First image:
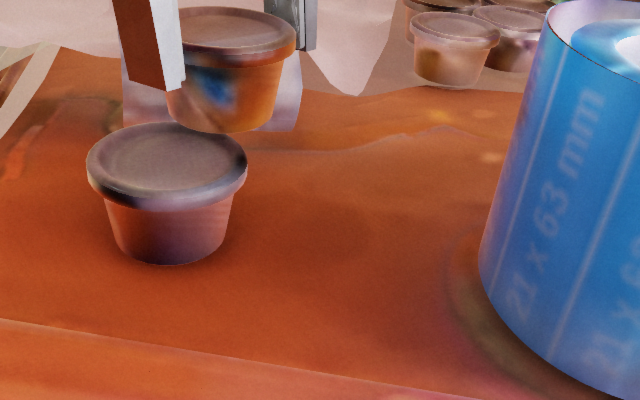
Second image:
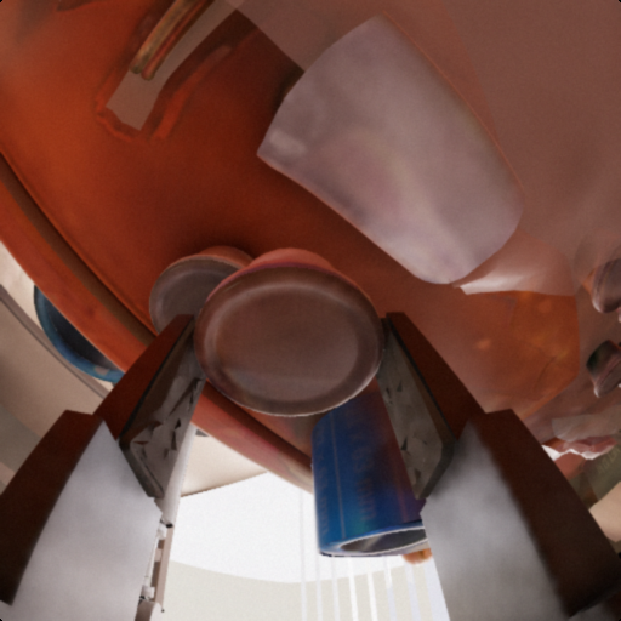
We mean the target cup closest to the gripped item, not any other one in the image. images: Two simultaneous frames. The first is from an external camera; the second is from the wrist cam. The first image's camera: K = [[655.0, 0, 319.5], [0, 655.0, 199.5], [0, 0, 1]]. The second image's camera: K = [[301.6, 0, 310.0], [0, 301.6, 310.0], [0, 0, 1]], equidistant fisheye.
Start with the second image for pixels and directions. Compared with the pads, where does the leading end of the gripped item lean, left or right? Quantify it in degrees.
0°
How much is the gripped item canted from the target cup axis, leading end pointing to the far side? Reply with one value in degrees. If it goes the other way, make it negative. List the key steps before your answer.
Leading end at (290, 297)
20 mm back along its center line: (289, 342)
If it were straight, that would be at (288, 343)
The difference has a component of 1.4 px to the near side
At about 3.49 px/mm, that's 1.4 / 3.49 = 0.4 mm
Its rear end leans asin(0.4 / 20) = 1° that way, so its leading end points to the far side
=> 1
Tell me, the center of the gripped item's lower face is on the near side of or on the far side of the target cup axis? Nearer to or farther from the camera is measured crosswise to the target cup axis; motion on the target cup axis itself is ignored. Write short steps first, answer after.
The second image: leading end at (290, 297), target cup at (208, 321)
The first image: leading end at (221, 112), target cup at (168, 154)
Let g be the gap along the axis, d the offset away from the second image's camera, and s the offset to the right in the second image
s ≈ 21.7 mm
In the second image it looks -14.8 mm out along the axis: 0.63 g + 0.76 d - 0.14 s = -14.8
In the first image it looks 11.9 mm out along the axis: 0.88 g - 0.45 d + 0.15 s = 11.9
Solving: g = 1.3 mm, d = -16.6 mm
=> near side
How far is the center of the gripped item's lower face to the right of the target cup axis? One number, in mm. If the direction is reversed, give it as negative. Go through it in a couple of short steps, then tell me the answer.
Leading end at (290, 297), target cup at (208, 321)
Gap along the axis ≈ 1.3 mm
Pushed straight on, it lands at (290, 295)
Its miss has a component of 73.5 px right
Scale that way ≈ 3.39 px/mm
Offset = 73.5 / 3.39 = 21.7 mm
=> 21.7
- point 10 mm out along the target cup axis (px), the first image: (167, 119)
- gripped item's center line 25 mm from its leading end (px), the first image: (221, 28)
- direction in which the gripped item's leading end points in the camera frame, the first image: [-0.08, 0.85, 0.52]
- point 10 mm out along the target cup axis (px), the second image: (200, 342)
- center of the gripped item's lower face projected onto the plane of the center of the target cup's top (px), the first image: (220, 116)
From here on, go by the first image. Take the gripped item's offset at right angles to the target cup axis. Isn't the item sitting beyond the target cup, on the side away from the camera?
Yes
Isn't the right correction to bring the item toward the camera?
Yes
